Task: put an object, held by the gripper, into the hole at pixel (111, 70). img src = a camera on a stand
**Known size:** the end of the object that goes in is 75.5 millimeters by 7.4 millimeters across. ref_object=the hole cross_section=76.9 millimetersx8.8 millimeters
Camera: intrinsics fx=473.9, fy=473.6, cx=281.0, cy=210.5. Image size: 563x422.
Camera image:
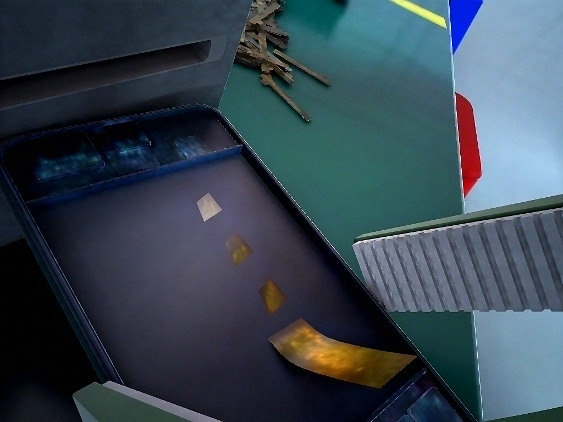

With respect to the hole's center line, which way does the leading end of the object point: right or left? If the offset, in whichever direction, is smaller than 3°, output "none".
Right
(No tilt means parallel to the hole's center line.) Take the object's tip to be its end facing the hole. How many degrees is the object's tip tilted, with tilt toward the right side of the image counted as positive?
5°
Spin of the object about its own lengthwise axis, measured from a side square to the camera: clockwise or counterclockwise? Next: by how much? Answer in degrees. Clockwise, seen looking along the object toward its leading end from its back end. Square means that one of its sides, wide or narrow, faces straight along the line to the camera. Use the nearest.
29° clockwise
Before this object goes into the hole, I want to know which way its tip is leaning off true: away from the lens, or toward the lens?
Away from the lens
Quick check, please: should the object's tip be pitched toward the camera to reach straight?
Yes
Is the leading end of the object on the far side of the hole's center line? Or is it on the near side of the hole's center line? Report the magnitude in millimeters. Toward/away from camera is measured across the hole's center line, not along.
14.4 mm to the far side
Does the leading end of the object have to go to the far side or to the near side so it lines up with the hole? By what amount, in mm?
14.4 mm to the near side
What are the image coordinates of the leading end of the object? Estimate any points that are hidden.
(112, 124)
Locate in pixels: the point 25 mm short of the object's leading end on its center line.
(151, 179)
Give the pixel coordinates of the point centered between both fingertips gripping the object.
(251, 336)
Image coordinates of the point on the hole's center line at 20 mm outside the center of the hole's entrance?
(152, 113)
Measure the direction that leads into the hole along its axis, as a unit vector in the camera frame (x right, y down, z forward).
[-0.67, -0.69, 0.27]
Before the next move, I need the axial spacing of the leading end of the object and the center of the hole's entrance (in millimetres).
3.7
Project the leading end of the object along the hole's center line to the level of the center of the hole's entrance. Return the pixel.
(106, 116)
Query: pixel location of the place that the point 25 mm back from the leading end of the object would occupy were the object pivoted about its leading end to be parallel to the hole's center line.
(159, 176)
